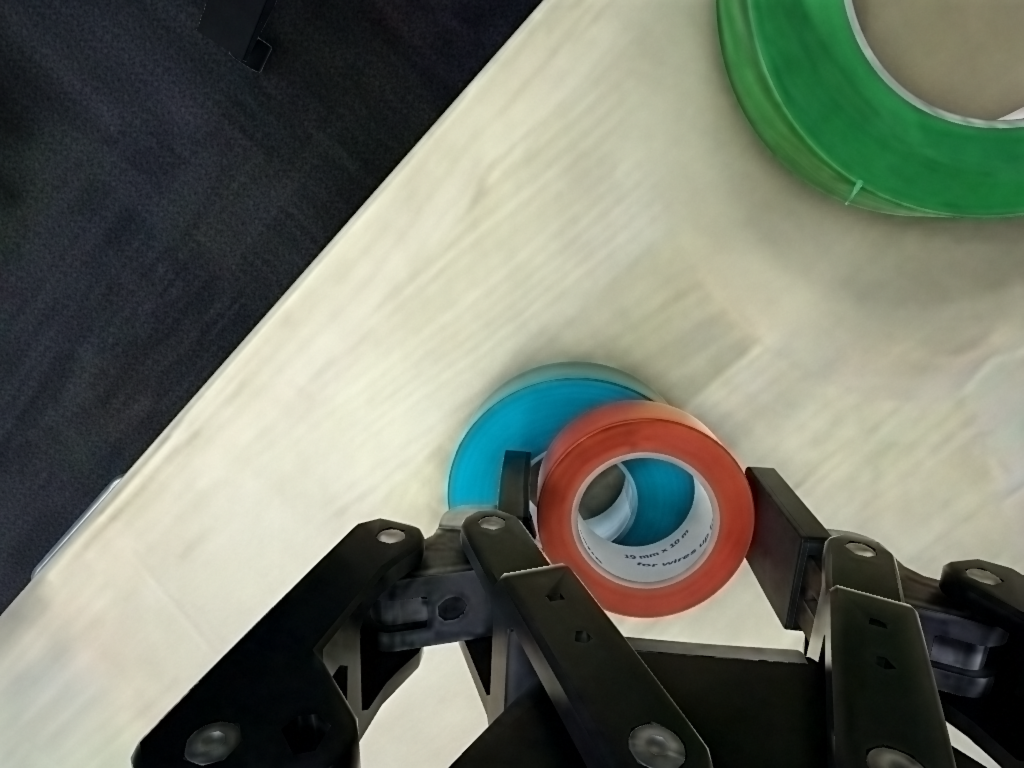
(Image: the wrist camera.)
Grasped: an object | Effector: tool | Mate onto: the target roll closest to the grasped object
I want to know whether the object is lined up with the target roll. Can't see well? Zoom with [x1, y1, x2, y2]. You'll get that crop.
[310, 158, 920, 768]
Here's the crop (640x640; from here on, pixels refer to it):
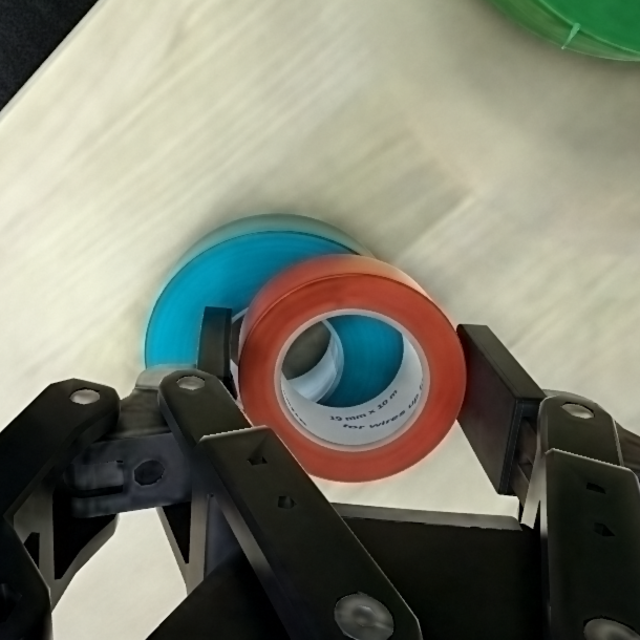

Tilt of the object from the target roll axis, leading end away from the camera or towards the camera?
away

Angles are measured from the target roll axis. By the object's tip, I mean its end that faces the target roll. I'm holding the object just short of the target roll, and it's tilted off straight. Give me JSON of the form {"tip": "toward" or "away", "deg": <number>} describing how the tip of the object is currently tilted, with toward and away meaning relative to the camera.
{"tip": "away", "deg": 3}

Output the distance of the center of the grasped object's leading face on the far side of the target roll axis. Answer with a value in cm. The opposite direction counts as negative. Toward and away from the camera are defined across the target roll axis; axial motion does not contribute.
-0.21

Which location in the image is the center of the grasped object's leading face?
(339, 349)

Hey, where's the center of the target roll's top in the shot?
(278, 361)

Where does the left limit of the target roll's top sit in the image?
(146, 379)

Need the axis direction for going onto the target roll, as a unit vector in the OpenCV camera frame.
[0.07, -0.27, 0.96]

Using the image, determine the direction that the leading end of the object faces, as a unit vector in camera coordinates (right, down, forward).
[0.06, -0.21, 0.98]

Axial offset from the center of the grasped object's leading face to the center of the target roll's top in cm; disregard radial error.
0.19 cm

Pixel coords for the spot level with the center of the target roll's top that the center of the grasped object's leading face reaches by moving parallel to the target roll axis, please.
(338, 346)
